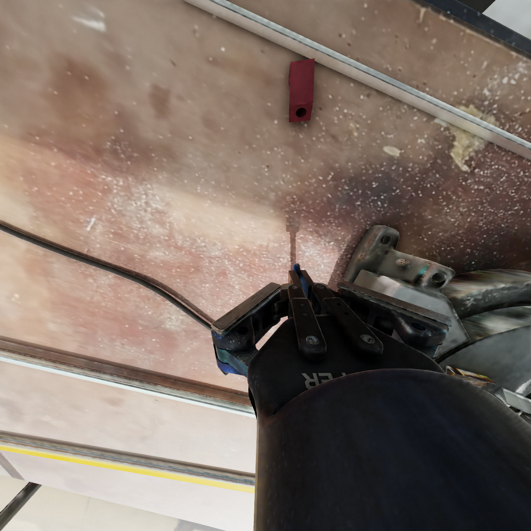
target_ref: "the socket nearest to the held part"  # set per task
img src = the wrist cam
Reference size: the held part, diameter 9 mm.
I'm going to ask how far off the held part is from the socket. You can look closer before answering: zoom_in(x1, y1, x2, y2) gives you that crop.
zoom_in(210, 70, 450, 310)
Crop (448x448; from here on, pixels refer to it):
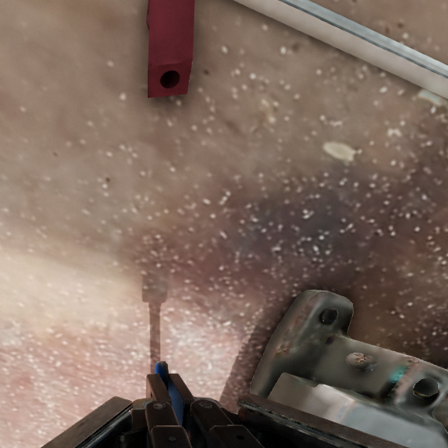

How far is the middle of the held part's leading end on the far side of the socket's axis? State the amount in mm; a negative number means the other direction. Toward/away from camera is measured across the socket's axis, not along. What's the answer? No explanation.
0

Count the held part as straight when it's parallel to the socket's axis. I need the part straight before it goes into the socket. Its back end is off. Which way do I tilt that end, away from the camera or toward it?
Away from the camera.

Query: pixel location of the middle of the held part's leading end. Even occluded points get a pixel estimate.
(161, 361)

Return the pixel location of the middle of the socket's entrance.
(170, 79)

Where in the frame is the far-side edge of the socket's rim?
(169, 88)

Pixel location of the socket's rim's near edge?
(170, 70)

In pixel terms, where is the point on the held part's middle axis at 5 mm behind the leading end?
(161, 369)

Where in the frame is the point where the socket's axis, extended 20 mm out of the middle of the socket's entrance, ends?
(168, 117)

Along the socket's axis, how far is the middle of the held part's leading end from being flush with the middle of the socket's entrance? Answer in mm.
156 mm

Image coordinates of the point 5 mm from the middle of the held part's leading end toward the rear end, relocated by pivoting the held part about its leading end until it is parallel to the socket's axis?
(161, 369)

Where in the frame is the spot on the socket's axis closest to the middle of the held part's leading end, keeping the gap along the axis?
(161, 361)
